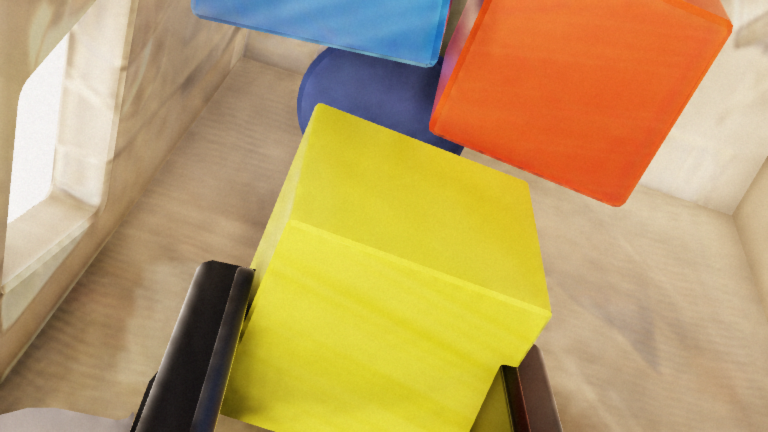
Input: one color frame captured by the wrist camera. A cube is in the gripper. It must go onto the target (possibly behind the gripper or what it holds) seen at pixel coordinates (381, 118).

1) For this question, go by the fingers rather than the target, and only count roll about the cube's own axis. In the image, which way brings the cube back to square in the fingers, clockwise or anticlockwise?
anticlockwise
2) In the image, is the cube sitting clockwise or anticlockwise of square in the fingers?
clockwise
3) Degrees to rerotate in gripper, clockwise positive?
-6°
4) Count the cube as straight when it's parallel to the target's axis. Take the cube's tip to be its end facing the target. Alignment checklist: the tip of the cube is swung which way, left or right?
left
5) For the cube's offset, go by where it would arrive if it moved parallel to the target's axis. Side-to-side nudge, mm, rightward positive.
-4.9 mm
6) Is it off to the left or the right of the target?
right
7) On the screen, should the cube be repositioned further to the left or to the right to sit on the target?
It should be repositioned further to the left.
